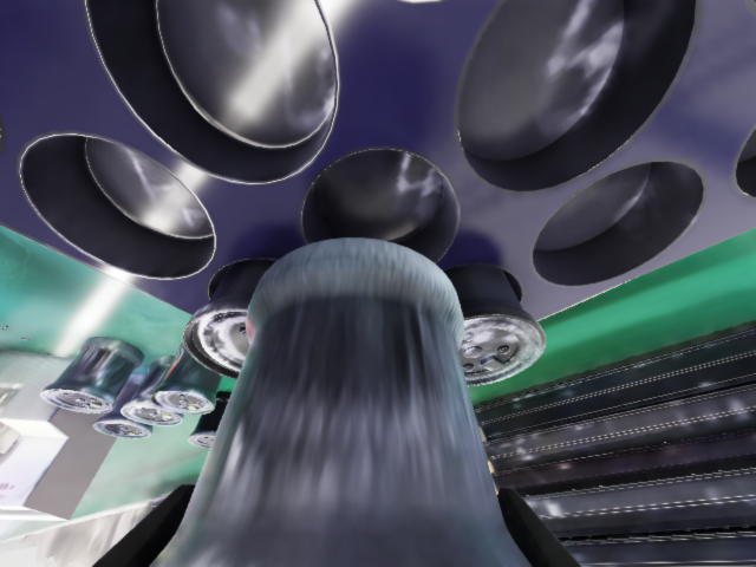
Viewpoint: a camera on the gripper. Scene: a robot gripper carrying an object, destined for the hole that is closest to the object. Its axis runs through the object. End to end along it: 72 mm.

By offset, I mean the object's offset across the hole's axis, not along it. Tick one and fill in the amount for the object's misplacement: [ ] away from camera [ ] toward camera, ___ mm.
Away from camera, 3.7 mm
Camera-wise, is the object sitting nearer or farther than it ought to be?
farther
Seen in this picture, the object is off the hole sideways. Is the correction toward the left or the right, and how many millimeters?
Toward the right, 8.5 mm
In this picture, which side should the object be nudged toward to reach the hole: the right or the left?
It should be nudged toward the right.
